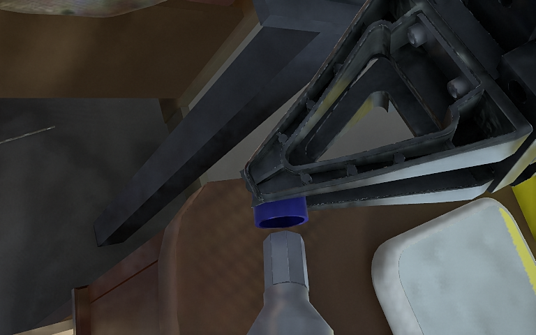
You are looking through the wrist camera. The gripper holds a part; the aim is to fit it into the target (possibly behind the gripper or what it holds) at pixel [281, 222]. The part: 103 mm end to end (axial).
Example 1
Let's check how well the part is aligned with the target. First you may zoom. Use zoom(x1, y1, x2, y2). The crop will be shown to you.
zoom(190, 155, 370, 335)
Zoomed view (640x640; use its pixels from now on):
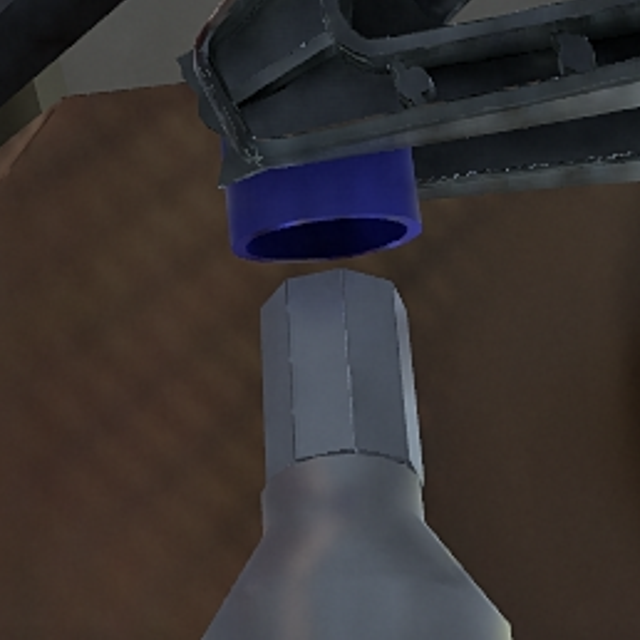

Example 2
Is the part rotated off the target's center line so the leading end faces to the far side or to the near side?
far side

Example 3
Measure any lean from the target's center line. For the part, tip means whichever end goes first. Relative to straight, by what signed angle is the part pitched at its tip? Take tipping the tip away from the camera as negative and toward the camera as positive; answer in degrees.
-22°

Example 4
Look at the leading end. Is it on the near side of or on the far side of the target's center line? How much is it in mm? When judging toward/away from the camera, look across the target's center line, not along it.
far side, 5 mm

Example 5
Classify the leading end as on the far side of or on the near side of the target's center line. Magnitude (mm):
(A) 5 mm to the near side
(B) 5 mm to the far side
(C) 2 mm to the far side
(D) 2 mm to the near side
B

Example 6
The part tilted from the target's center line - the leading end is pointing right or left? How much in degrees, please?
right, 2°

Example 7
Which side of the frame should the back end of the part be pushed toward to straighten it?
Right
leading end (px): (333, 309)
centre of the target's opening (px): (326, 239)
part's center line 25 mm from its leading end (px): (352, 560)
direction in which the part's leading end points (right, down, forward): [-0.04, -0.74, 0.67]
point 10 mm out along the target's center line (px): (338, 346)
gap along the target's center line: 6 mm
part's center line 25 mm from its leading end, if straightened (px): (364, 586)
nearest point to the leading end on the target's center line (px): (333, 300)
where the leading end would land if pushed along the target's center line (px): (326, 250)
